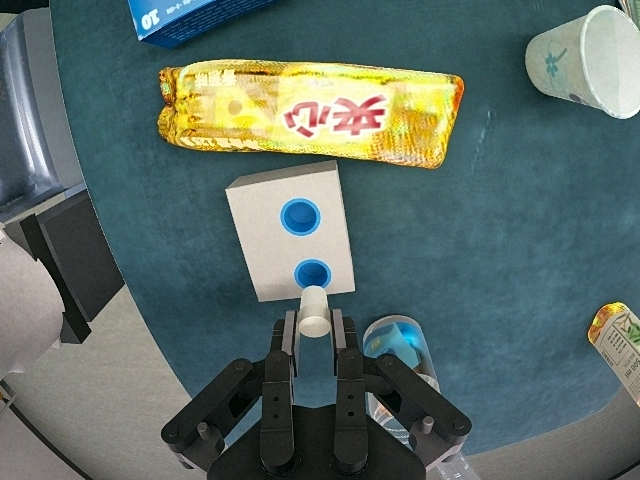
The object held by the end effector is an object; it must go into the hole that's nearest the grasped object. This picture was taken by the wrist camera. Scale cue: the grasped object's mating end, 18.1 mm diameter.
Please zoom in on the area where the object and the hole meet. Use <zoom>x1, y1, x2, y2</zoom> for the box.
<zoom>250, 210, 380, 340</zoom>
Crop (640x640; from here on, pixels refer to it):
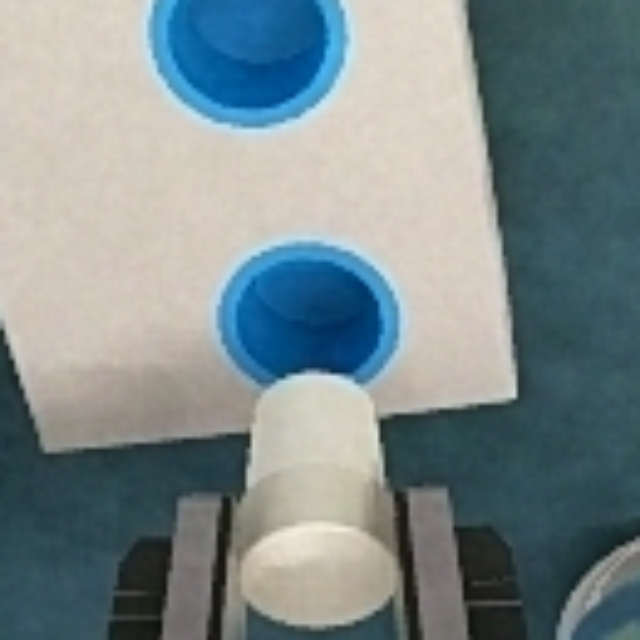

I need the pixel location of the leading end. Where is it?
(314, 412)

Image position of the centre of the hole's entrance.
(308, 322)

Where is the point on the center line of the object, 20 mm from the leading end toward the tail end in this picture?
(316, 521)

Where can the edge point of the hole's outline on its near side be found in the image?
(315, 258)

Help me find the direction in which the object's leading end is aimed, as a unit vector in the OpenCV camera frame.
[-0.03, -0.58, 0.81]

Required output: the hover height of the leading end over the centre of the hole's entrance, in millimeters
26.3

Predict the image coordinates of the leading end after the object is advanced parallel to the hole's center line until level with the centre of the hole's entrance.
(324, 313)

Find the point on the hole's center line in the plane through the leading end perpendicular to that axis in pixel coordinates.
(297, 421)

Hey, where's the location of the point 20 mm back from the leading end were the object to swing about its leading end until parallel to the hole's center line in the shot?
(305, 500)

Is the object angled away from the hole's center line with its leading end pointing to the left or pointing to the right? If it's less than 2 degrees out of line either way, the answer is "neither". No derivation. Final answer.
Left

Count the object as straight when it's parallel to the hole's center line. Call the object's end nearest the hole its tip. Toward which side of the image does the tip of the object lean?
Left

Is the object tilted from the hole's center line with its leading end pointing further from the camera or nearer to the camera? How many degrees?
10 degrees nearer

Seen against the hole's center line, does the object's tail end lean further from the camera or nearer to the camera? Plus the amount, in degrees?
10 degrees further

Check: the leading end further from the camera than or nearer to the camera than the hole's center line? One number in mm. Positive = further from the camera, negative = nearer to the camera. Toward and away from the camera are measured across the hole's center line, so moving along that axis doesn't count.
-2.0

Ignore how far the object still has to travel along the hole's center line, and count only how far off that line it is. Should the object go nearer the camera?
No

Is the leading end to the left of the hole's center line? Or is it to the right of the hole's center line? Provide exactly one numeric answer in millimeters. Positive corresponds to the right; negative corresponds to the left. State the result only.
2.3

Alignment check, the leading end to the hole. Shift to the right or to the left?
Left
